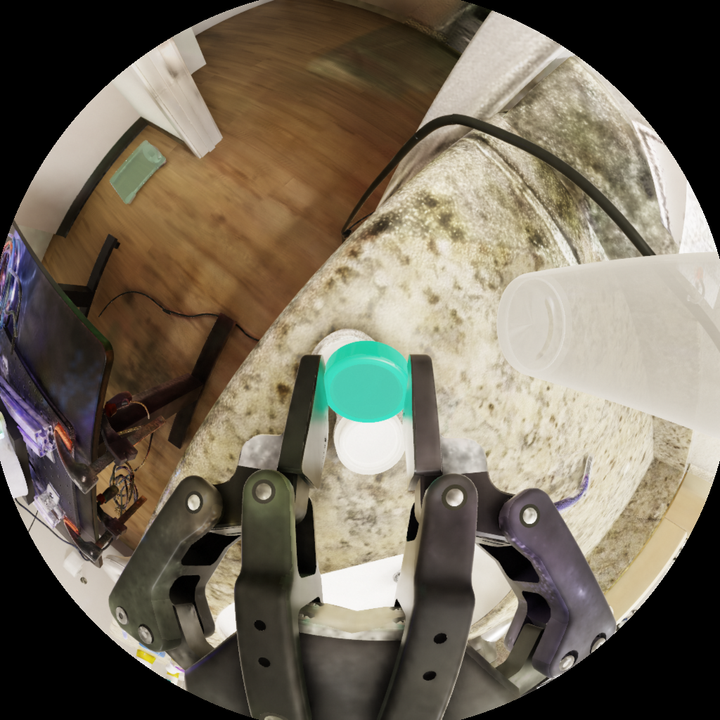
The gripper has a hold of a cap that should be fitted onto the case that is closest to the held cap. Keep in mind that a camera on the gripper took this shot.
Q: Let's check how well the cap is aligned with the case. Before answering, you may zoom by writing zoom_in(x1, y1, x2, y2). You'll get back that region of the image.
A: zoom_in(320, 270, 500, 450)
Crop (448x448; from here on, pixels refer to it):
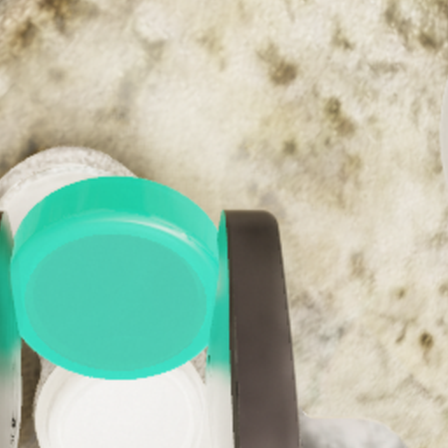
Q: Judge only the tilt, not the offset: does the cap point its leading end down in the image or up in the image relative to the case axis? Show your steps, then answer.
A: Leading end at (117, 269)
10 mm back along its center line: (114, 315)
If it were straight, that would be at (130, 285)
The difference has a component of 32.1 px down in the image
At about 7.41 px/mm, that's 32.1 / 7.41 = 4.3 mm
Its rear end leans asin(4.3 / 10) = 25° that way, so its leading end points up in the image
Final answer: Up
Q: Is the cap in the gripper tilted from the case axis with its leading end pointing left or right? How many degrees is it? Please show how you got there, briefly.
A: Leading end at (117, 269)
10 mm back along its center line: (114, 315)
If it were straight, that would be at (130, 285)
The difference has a component of 14.0 px left
At about 7.59 px/mm, that's 14.0 / 7.59 = 1.8 mm
Its rear end leans asin(1.8 / 10) = 10° that way, so its leading end points right
Final answer: Right, 10°
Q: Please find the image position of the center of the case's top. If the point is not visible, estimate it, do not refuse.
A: (72, 252)
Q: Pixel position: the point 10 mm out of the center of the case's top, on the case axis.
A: (78, 265)
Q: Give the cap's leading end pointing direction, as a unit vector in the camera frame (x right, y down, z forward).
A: [0.06, -0.56, 0.83]
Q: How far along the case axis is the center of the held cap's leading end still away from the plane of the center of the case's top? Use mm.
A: Unclear from nearly end-on: about 3 to 14 mm. A look from the side would settle it.
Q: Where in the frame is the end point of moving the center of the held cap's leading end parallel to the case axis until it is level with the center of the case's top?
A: (107, 255)
